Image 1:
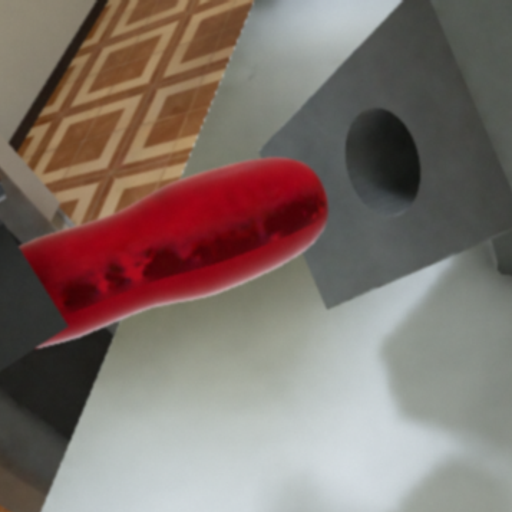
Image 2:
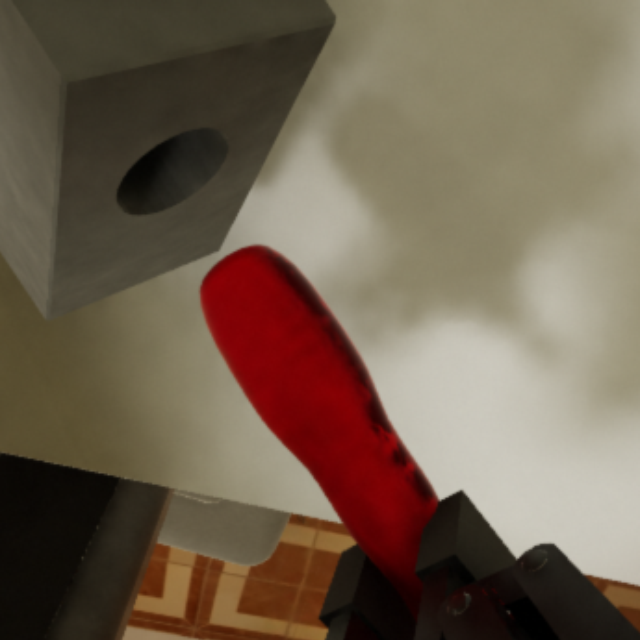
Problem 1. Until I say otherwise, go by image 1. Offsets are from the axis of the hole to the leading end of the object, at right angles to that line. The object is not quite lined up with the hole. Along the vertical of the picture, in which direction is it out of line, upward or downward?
Downward
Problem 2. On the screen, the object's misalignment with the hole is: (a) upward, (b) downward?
(b) downward
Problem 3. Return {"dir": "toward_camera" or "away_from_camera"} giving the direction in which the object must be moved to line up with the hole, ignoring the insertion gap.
{"dir": "toward_camera"}
